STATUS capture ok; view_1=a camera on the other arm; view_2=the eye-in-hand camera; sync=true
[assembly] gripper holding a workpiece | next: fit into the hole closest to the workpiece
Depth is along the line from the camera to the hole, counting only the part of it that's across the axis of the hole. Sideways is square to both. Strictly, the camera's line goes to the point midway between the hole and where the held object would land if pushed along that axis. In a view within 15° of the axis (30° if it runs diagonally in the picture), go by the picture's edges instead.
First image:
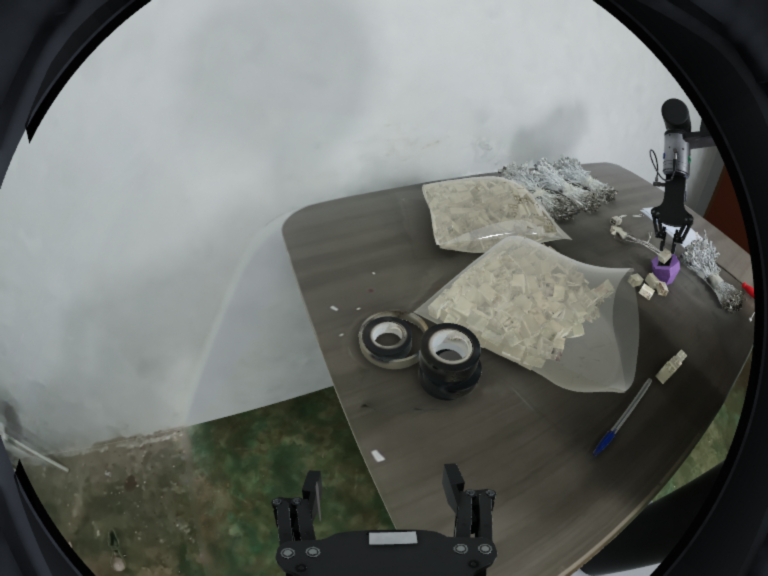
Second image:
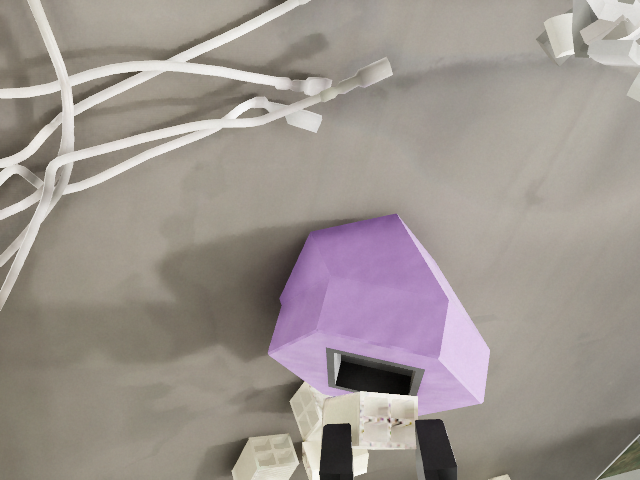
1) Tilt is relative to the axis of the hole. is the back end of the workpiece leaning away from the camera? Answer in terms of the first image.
no

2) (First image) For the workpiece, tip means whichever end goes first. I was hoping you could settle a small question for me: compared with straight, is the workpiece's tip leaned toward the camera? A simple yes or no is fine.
No

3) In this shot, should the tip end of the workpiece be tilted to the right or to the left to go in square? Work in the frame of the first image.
It should be tilted to the right.

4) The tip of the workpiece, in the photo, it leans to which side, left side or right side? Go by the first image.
left

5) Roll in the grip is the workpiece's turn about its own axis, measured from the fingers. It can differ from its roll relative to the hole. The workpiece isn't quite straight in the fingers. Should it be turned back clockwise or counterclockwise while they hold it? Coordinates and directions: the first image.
It should be turned back counterclockwise, 26 degrees.

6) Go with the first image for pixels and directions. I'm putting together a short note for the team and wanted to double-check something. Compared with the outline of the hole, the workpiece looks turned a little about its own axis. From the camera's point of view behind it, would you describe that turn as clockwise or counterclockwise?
Clockwise
